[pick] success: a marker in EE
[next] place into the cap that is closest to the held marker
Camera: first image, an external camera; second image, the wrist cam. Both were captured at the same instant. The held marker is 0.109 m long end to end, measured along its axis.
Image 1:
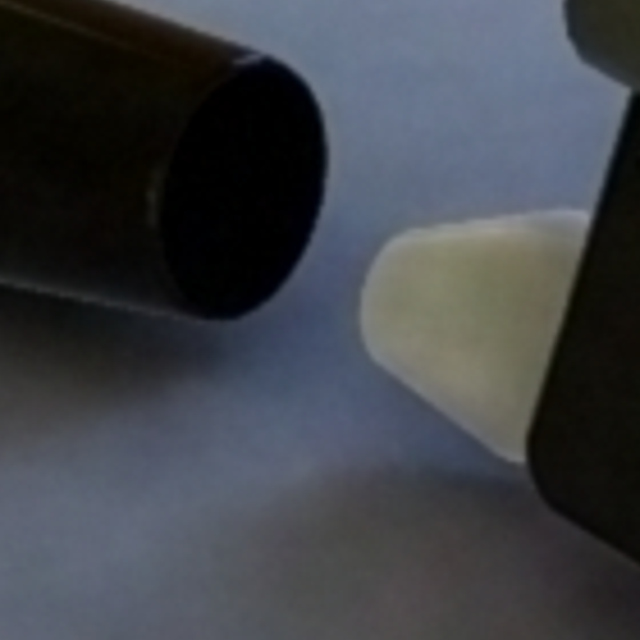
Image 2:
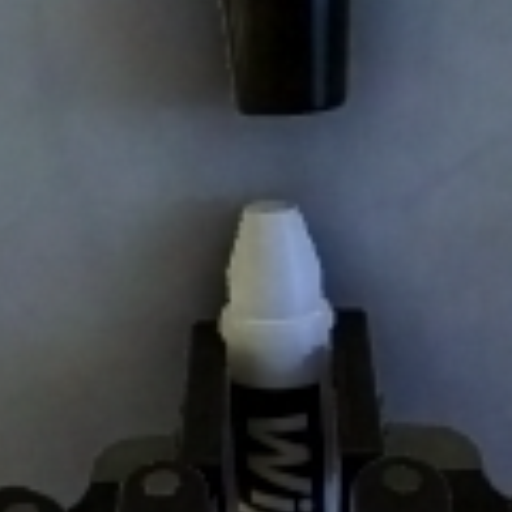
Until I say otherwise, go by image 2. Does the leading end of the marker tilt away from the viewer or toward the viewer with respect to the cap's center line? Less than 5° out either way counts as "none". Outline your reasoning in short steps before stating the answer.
Leading end at (270, 206)
30 mm back along its center line: (280, 386)
If it were straight, that would be at (281, 385)
The difference has a component of 1.4 px toward the viewer
At about 2.45 px/mm, that's 1.4 / 2.45 = 0.6 mm
Its tail end leans asin(0.6 / 30) = 1° that way, so its leading end points away from the viewer
So: none
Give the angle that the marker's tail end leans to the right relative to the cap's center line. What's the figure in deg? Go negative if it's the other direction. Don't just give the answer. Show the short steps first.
Leading end at (270, 206)
30 mm back along its center line: (280, 386)
If it were straight, that would be at (281, 385)
The difference has a component of 1.5 px to the left
At about 6.23 px/mm, that's 1.5 / 6.23 = 0.2 mm
Its tail end leans asin(0.2 / 30) = 0° that way
So: 0
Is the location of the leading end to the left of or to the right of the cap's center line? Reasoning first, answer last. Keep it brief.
Leading end at (270, 206), cap at (291, 106)
Gap along the axis ≈ 15.7 mm
Pushed straight in, it lands at (264, 105)
Its miss has a component of 26.5 px to the left
Scale that way ≈ 6.8 px/mm
Offset = 26.5 / 6.8 = 3.9 mm
So: Left
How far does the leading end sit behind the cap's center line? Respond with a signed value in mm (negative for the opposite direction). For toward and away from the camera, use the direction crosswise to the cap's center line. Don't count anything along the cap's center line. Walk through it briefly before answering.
Image 2: leading end at (270, 206), cap at (291, 106)
Image 1: leading end at (404, 298), cap at (242, 191)
Let g be the gap along the axis, d the offset away from image 2's camera, and s the offset to the right in image 2
s ≈ -3.9 mm
In image 2 it looks 15.1 mm out along the axis: 0.99 g - 0.16 d = 15.1
In image 1 it looks 3.4 mm across the axis (down is positive): 0.95 d - 0.32 s = 3.4
Solving: g = 15.6 mm, d = 2.3 mm
So: 2.3
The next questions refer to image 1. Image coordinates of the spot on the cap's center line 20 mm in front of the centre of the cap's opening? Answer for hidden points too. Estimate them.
(509, 265)
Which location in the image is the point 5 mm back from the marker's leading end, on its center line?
(473, 316)
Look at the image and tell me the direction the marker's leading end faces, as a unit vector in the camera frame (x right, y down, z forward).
[-0.72, -0.17, 0.67]
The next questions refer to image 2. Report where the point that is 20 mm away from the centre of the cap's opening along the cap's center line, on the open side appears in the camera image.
(298, 236)
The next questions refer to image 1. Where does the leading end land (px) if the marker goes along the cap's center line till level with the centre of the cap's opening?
(197, 239)
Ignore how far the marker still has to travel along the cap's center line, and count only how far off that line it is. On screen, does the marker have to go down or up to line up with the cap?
Up
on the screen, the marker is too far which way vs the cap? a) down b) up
a
